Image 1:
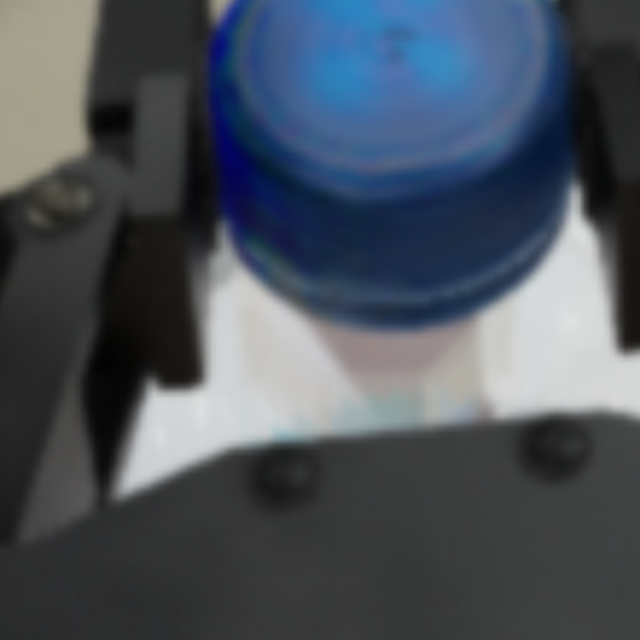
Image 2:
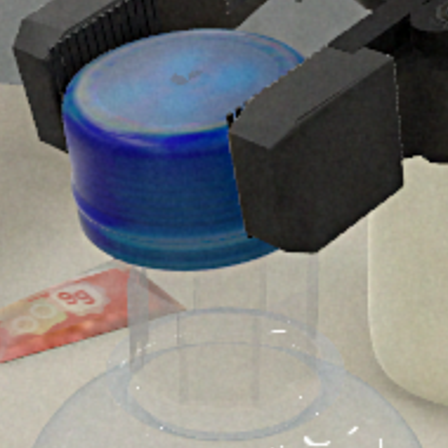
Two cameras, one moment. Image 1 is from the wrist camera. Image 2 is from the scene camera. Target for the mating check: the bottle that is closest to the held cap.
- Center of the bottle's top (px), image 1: [376, 254]
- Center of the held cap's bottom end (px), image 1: [396, 177]
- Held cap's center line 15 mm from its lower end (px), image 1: [390, 59]
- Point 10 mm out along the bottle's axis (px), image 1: [373, 193]
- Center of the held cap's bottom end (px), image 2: [202, 203]
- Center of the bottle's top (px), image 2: [224, 269]
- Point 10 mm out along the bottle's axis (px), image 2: [223, 199]
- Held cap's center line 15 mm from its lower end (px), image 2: [189, 96]
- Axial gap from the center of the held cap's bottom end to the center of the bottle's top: 9.3 mm
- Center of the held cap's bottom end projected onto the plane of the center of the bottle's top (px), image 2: [203, 268]
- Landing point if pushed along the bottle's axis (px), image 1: [398, 234]
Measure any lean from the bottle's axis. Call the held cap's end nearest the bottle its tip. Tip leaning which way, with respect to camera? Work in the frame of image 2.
Away from the camera.
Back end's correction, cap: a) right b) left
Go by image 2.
a
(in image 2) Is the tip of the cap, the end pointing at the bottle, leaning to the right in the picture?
Yes
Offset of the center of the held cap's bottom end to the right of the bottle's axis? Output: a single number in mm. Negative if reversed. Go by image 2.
-2.7
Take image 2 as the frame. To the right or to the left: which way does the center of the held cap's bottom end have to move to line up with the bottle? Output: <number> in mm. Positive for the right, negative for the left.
2.7
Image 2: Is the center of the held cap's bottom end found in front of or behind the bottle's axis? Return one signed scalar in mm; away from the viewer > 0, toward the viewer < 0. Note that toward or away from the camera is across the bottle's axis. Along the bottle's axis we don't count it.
0.3
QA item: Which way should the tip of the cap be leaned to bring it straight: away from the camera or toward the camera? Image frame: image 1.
The tip should be leaned 7° away from the camera.
